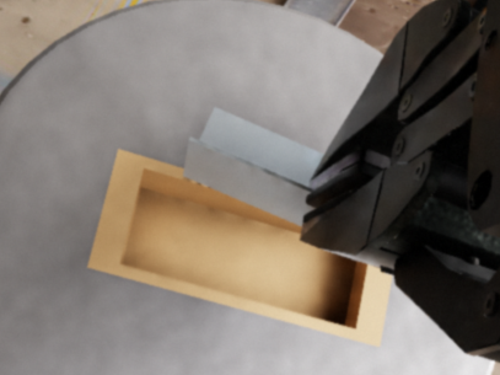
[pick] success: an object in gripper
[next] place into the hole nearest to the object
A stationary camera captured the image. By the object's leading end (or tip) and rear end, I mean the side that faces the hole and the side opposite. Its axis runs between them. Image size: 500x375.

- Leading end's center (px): [303, 187]
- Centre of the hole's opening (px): [251, 249]
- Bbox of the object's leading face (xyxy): [182, 108, 419, 265]
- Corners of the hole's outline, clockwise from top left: [143, 168], [372, 236], [355, 329], [119, 263]
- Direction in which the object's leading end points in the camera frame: [-0.24, 0.29, 0.93]
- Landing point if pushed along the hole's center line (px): [284, 212]
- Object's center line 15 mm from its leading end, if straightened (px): [324, 159]
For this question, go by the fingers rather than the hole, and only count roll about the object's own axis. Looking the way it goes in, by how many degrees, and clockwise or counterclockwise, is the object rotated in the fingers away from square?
It's rotated 10° clockwise away from square.
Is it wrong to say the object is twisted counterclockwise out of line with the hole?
Yes
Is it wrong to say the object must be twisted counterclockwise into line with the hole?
No
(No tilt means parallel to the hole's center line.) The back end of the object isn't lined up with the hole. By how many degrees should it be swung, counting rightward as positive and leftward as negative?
+7°
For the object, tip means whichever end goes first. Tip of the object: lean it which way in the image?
Left
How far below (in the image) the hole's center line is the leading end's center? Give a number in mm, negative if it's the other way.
-9.6
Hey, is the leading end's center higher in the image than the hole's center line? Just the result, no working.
Yes
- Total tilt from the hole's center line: 7°
